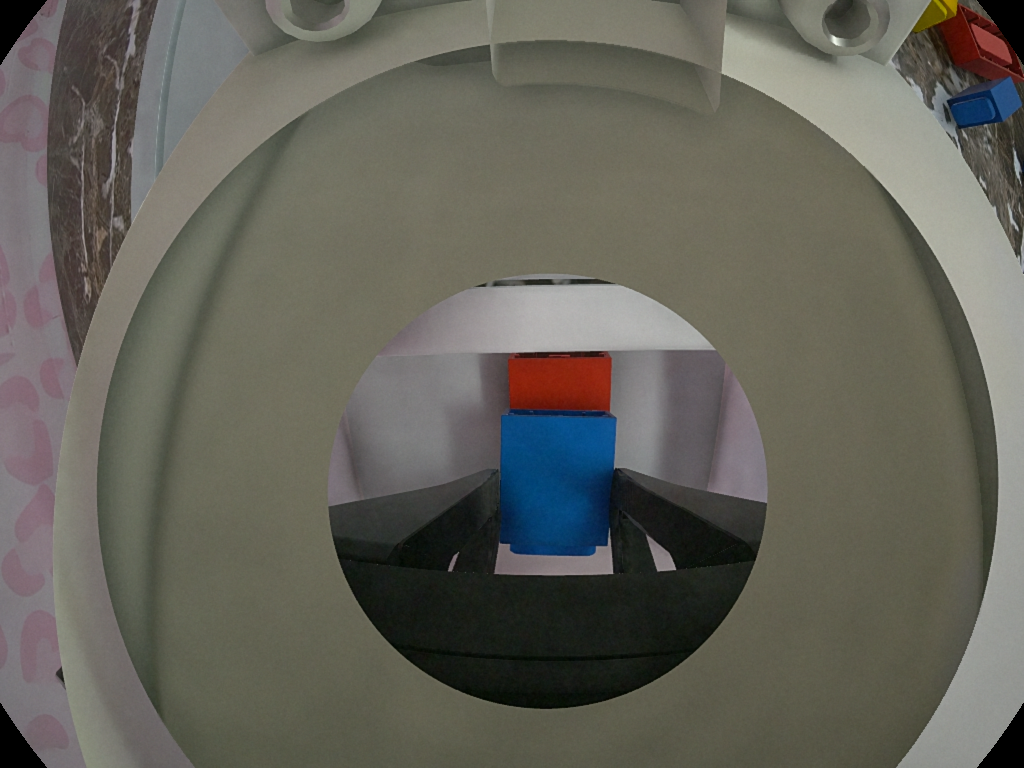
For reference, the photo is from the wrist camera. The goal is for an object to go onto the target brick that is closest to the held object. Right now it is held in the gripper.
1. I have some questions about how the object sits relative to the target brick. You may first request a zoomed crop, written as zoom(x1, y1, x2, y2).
zoom(420, 270, 760, 610)
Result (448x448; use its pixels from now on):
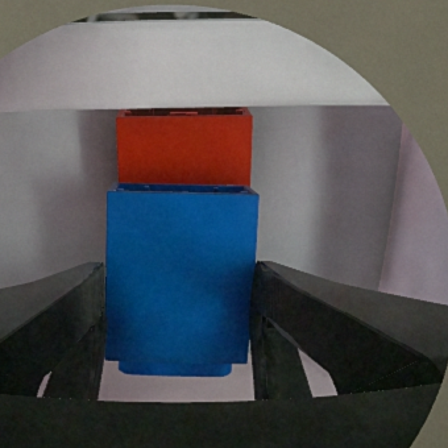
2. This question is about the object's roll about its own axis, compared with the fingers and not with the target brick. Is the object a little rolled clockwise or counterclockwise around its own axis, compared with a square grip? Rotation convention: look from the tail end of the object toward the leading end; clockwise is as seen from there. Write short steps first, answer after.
Across its leading end, its midline runs from (112, 261) to (244, 264)
Square in the fingers, that would run from (112, 263) to (244, 262)
So it's rolled about 2° clockwise
=> clockwise
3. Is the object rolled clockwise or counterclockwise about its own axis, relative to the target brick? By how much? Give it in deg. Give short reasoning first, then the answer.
Across its leading end, its midline runs from (112, 261) to (244, 264)
Matched to the target brick, that would run from (112, 263) to (244, 262)
So it's rolled about 2° clockwise
=> clockwise, 2°
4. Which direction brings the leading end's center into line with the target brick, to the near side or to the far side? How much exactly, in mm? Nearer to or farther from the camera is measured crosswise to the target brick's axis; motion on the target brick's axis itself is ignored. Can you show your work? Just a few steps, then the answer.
Leading end at (178, 263), target brick at (184, 194)
Gap along the axis ≈ 6.8 mm
Pushed straight on, it lands at (178, 250)
Its miss has a component of 55.2 px to the far side
Scale that way ≈ 3.68 px/mm
Offset = 55.2 / 3.68 = 15.0 mm
=> near side, 15.0 mm
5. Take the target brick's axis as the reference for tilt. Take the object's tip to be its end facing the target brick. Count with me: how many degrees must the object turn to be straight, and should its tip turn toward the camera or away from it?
14 degrees, toward the camera.
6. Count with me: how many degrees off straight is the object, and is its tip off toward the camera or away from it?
14 degrees, away from the camera.
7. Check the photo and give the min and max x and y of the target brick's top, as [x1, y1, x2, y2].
[114, 115, 254, 265]
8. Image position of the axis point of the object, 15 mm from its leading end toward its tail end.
(180, 281)
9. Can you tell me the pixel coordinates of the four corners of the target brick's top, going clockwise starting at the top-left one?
(114, 116), (254, 115), (247, 264), (121, 265)
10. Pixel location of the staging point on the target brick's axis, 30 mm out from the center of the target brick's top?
(188, 253)
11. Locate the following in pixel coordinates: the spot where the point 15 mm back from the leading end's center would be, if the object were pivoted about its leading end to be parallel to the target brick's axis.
(179, 297)
